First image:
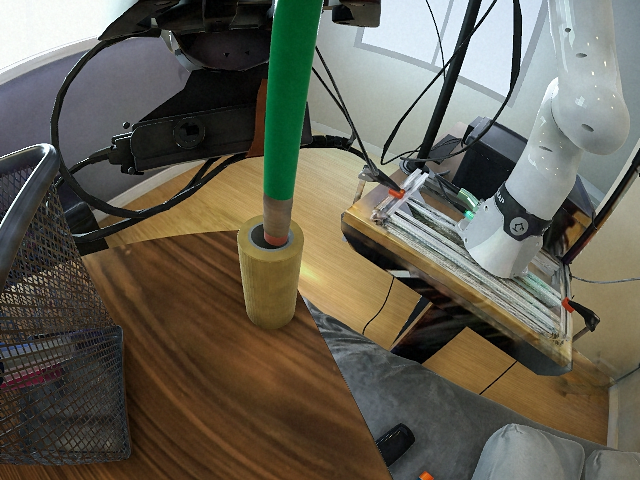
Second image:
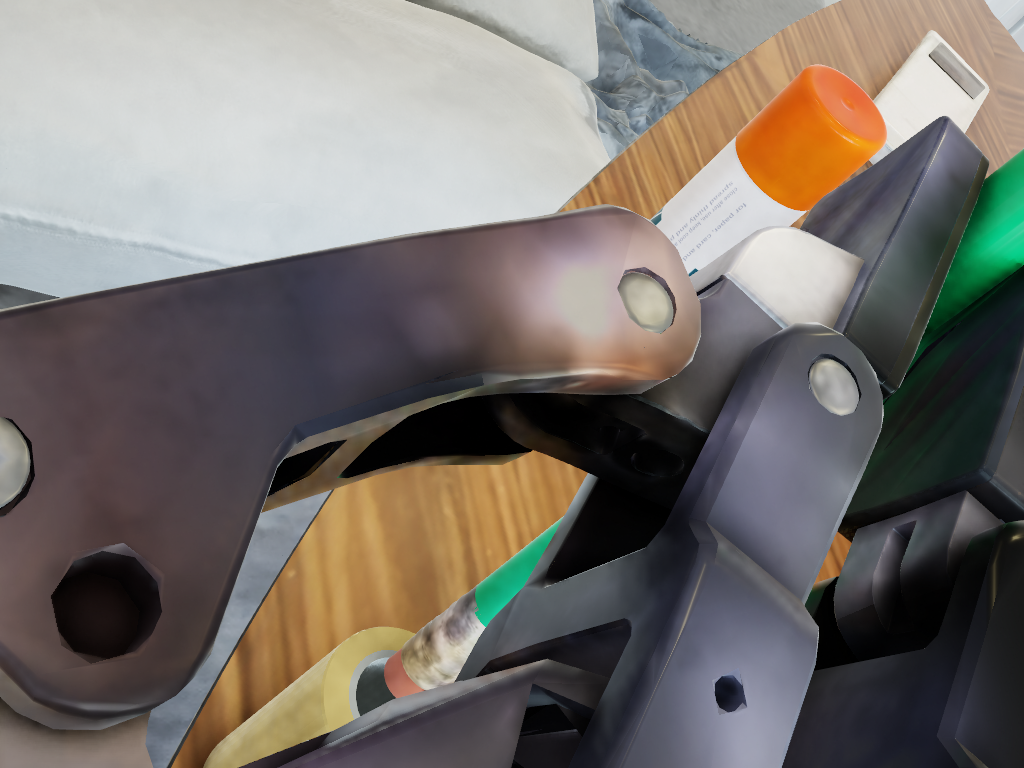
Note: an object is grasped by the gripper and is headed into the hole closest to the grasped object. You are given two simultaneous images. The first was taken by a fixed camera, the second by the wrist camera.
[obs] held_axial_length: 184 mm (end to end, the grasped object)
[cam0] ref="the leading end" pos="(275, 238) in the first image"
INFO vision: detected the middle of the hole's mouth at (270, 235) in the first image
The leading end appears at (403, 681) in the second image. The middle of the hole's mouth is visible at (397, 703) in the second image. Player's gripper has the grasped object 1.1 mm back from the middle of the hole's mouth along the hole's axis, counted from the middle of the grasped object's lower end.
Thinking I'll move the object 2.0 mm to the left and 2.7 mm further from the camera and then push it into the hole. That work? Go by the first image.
No. Tilt the object's tail end 8° further from the camera, pivoting on its leading end. Then make that move, and slide it straight in.
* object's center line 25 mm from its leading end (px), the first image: (279, 191)
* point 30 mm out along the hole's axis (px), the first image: (272, 169)
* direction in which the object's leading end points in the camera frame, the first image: [-0.17, 0.58, 0.79]
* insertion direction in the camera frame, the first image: [-0.14, 0.70, 0.70]
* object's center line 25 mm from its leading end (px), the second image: (494, 610)
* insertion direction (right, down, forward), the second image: [-0.53, 0.51, 0.68]
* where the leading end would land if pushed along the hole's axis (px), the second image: (400, 684)
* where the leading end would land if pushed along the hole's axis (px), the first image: (275, 240)
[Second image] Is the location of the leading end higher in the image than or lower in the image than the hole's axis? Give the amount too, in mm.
2.3 mm higher
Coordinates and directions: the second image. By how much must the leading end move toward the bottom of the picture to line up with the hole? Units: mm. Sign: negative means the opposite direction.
2.3
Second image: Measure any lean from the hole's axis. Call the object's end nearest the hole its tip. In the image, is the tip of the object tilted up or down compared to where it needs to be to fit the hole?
down
